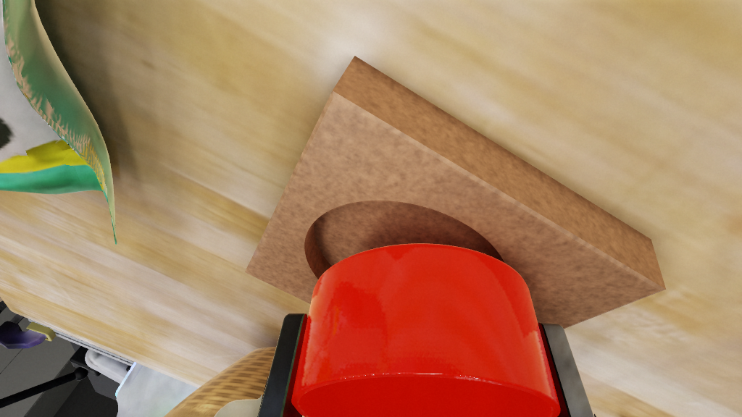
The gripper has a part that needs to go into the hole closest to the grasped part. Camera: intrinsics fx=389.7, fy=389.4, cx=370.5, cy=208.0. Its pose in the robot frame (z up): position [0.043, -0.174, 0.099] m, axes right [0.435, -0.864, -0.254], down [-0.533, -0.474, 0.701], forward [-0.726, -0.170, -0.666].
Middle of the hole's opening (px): (400, 274)
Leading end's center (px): (417, 300)
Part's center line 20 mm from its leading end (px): (419, 360)
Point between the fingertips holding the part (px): (418, 318)
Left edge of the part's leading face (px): (314, 293)
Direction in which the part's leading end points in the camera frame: [0.05, -0.77, 0.64]
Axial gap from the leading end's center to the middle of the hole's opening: 9.4 mm
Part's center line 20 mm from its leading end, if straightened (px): (406, 356)
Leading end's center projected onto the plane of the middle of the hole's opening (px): (422, 277)
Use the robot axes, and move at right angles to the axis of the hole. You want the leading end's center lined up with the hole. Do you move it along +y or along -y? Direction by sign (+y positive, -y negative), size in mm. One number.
6.3
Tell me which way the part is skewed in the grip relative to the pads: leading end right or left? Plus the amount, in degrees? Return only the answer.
0.6 degrees left
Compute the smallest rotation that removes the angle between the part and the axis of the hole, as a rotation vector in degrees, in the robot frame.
[-12, -2, 0]
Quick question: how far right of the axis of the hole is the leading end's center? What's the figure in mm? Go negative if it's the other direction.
7.7
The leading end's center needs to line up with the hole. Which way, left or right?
Left
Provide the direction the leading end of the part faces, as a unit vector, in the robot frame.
[-0.03, 0.21, -0.98]
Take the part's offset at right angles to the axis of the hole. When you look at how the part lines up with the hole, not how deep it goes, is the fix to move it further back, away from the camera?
Yes
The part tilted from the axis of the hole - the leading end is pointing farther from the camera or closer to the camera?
Closer
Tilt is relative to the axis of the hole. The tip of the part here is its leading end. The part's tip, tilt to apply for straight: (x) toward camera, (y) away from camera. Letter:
y
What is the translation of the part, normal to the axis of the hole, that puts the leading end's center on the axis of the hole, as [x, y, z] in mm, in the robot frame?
[-4.6, 6.3, 0.0]
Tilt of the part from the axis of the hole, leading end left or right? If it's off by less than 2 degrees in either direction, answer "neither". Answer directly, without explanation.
Left
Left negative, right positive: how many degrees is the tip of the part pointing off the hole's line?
-11.8°
